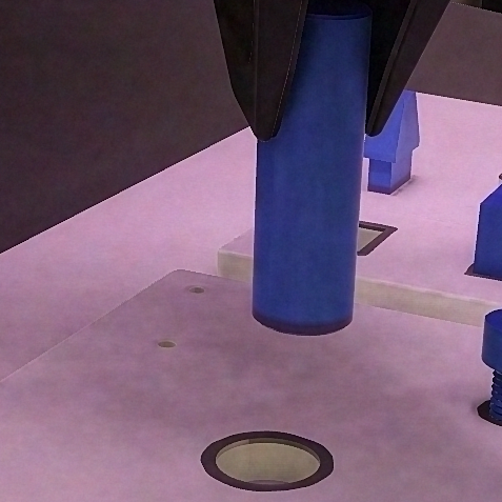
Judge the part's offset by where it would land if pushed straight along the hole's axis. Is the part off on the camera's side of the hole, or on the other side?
the other side
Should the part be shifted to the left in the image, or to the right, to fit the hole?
It should be shifted to the left.
